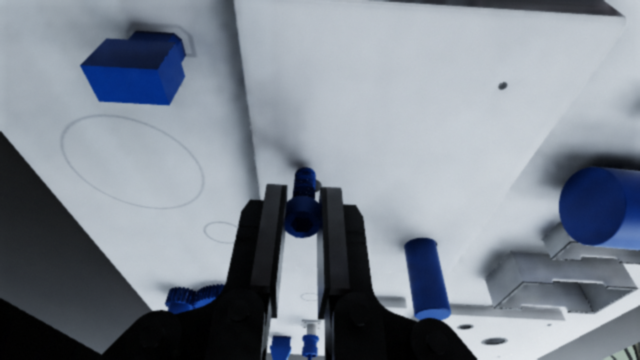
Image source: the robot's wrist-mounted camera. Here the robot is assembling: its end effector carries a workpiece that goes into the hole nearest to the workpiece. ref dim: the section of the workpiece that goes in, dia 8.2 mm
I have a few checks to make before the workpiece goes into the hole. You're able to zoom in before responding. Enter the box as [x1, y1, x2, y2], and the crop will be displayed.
[240, 130, 370, 260]
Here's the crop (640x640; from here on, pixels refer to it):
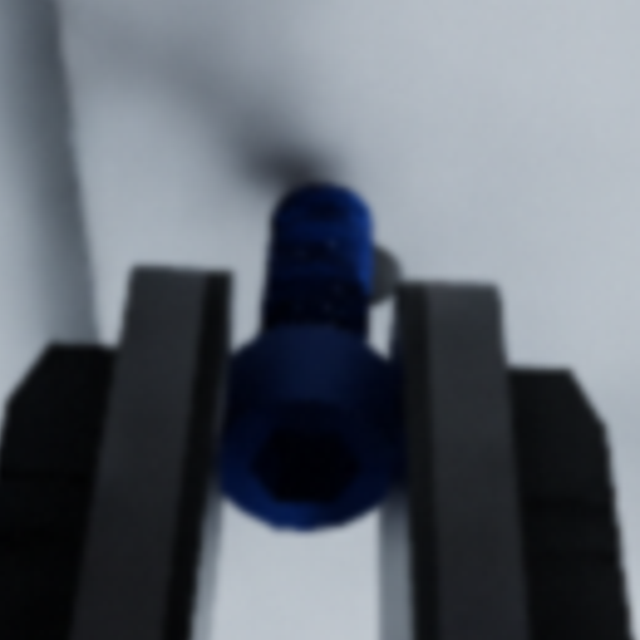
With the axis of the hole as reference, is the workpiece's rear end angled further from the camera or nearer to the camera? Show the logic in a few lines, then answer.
Leading end at [321, 222]
20 mm back along its center line: [309, 389]
If it were straight, that would be at [304, 423]
The difference has a component of 30.2 px nearer to the camera
At about 8.22 px/mm, that's 30.2 / 8.22 = 3.7 mm
Its rear end leans asin(3.7 / 20) = 11° that way, so its leading end points further from the camera
So: nearer
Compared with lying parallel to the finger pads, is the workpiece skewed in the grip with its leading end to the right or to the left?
right
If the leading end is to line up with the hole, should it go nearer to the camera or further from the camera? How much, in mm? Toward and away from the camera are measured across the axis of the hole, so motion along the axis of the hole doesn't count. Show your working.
Leading end at [321, 222], hole at [349, 275]
Gap along the axis ≈ 2.9 mm
Pushed straight in, it lands at [324, 196]
Its miss has a component of 76.3 px nearer to the camera
Scale that way ≈ 7.95 px/mm
Offset = 76.3 / 7.95 = 9.6 mm
So: further, 9.6 mm
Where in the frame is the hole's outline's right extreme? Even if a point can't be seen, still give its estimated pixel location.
[401, 279]
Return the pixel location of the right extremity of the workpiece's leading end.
[373, 226]
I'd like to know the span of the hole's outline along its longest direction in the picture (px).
103 px
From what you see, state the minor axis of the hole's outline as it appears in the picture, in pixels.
68 px
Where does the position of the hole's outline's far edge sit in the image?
[346, 308]
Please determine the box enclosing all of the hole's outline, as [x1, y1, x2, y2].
[298, 240, 400, 308]
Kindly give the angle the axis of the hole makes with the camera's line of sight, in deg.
49 degrees
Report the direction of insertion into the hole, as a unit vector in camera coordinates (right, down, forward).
[0.03, -0.74, 0.67]
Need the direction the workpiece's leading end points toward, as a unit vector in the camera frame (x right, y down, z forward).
[0.01, -0.61, 0.79]
